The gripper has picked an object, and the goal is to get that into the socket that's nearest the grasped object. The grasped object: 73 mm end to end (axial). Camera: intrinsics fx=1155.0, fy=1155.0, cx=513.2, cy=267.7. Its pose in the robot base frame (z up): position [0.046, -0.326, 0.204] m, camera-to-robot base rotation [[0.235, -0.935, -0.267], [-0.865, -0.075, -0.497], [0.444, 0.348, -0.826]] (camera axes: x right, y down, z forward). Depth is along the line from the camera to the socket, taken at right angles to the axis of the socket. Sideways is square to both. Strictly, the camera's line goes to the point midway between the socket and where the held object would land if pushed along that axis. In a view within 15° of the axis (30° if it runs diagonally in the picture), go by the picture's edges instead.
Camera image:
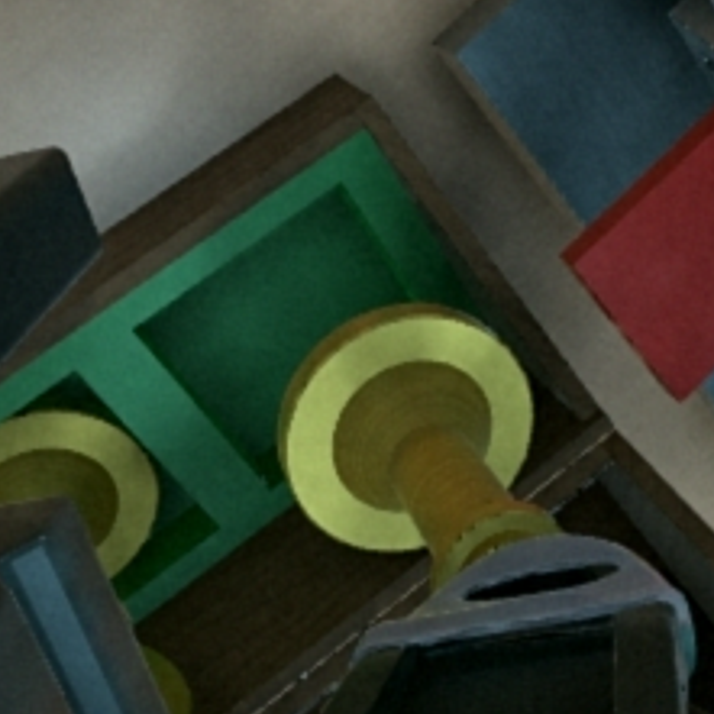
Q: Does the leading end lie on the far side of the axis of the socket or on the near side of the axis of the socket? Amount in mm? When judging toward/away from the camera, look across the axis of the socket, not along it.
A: 3 mm to the far side
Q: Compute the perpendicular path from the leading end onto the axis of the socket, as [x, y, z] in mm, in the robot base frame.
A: [-1.1, 5.8, 0.0]
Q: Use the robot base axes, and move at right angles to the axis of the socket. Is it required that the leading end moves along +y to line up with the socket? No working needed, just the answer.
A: yes
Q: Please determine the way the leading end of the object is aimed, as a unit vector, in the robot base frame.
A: [-0.04, -0.10, -0.99]
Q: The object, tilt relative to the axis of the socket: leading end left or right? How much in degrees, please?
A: 2.7 degrees right
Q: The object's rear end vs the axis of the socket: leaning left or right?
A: left
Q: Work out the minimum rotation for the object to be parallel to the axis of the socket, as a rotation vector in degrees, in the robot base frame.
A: [6, -2, 0]
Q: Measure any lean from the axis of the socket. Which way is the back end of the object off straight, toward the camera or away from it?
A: Toward the camera, by 5.5°.
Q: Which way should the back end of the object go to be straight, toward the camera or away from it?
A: Away from the camera, by 5.5°.
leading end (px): [403, 421]
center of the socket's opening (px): [304, 341]
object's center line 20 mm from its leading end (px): [442, 480]
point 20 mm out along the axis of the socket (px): [340, 390]
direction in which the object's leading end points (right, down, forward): [-0.36, -0.30, 0.88]
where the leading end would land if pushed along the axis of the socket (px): [336, 337]
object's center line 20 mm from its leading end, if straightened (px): [453, 484]
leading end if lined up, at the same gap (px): [367, 427]
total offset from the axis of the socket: 6 mm
